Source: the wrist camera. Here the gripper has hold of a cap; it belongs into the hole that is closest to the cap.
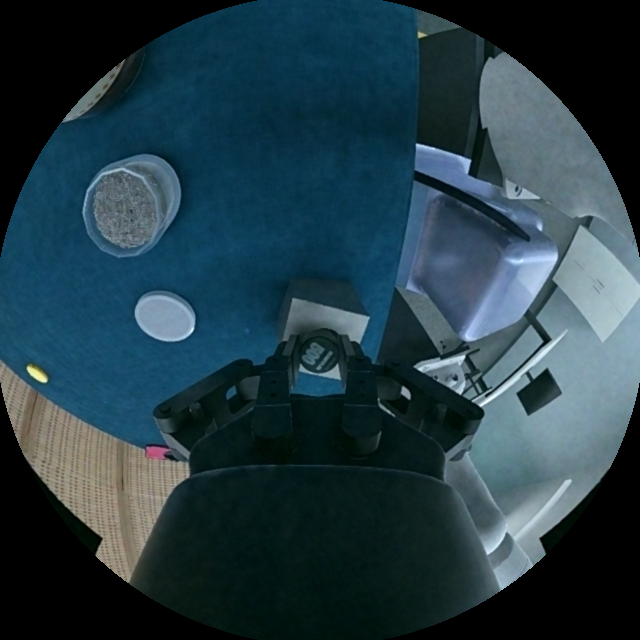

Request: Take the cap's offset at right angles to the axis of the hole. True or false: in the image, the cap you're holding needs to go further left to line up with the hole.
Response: False

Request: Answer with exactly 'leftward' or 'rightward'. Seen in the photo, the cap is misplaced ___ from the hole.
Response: leftward

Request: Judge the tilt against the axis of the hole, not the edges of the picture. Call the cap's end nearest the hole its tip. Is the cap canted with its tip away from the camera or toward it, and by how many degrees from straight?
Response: Tip away from the camera, 6°
